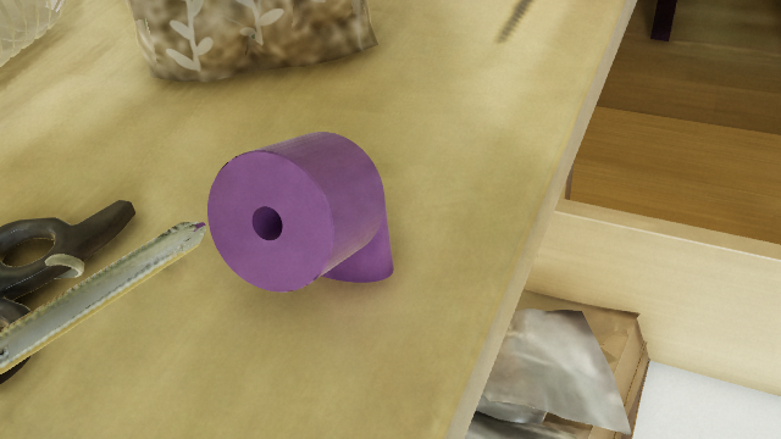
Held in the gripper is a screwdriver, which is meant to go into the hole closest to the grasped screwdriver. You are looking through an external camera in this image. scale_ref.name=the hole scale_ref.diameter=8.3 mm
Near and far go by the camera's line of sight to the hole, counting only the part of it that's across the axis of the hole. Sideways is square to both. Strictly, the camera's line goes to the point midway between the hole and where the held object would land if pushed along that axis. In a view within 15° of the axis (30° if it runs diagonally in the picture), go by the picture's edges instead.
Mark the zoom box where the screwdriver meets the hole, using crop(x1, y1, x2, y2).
crop(50, 80, 350, 380)
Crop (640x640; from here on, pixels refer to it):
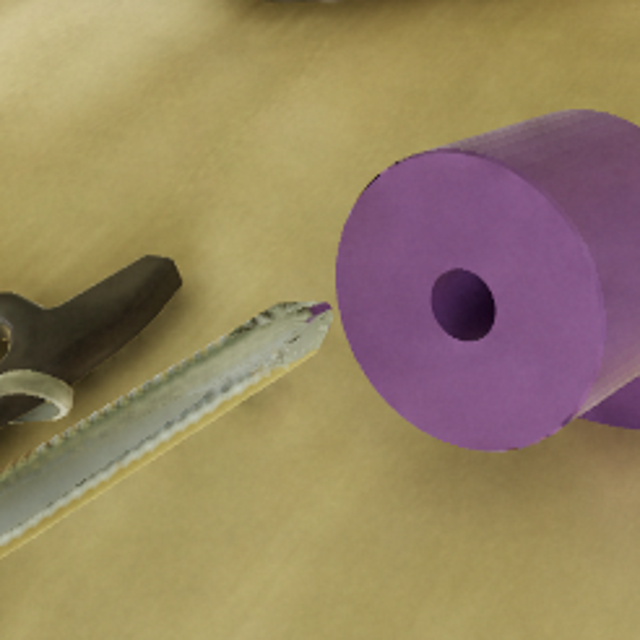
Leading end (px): (325, 310)
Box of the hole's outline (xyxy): [430, 268, 495, 341]
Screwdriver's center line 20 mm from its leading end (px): (167, 409)
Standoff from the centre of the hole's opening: 19.5 mm
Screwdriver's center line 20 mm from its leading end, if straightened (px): (180, 372)
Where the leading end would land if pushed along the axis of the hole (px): (436, 263)

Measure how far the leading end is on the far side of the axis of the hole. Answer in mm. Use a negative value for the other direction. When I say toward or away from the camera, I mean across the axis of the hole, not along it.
0.8

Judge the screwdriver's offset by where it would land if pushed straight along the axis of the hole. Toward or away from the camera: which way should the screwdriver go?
Toward the camera

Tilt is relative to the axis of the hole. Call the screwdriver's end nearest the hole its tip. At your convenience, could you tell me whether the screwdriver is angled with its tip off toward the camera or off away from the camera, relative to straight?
Toward

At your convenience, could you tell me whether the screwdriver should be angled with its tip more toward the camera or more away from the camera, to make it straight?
Away
